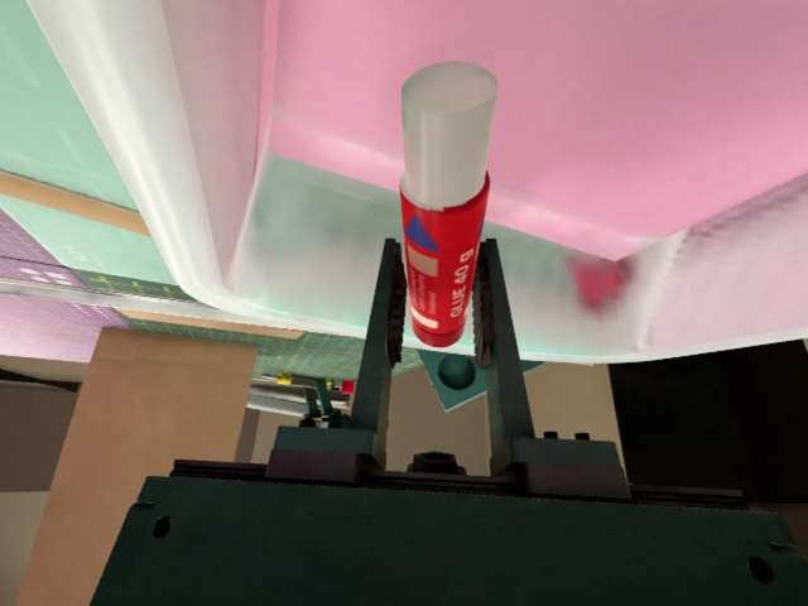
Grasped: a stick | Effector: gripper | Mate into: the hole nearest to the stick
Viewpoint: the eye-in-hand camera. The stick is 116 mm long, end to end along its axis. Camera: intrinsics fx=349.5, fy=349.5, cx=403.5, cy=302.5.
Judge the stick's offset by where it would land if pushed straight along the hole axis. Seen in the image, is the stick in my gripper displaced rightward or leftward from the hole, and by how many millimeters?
Leftward, 10 mm
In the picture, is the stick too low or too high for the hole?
It's too high in the picture.
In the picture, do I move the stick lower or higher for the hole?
Move it lower in the picture.
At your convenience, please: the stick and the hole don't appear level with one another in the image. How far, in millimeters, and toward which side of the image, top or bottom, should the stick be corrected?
Toward the bottom, 5 mm
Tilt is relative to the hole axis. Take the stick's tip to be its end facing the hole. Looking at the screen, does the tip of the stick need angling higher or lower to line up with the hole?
Higher
